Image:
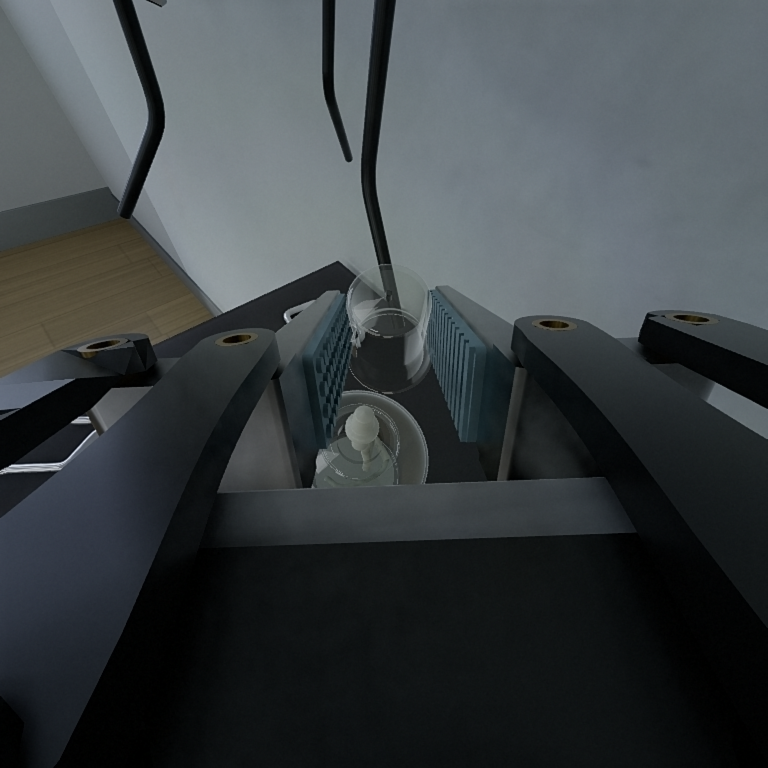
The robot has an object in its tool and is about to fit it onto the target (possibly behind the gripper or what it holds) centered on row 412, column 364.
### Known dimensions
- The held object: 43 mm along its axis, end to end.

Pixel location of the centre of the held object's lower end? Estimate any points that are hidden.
(389, 352)
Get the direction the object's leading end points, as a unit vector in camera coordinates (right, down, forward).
[0.03, 0.28, 0.96]
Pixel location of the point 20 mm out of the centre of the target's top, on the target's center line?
(367, 392)
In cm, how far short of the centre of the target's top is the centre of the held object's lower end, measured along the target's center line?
3.8 cm
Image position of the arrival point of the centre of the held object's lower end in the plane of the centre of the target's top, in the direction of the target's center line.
(379, 398)
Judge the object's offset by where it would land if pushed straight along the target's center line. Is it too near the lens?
No
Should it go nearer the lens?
Yes
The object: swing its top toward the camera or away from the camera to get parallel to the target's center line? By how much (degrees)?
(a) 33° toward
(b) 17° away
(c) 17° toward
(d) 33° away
b
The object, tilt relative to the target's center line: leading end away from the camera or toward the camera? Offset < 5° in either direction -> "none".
away
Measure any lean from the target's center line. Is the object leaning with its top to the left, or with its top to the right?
Top to the left
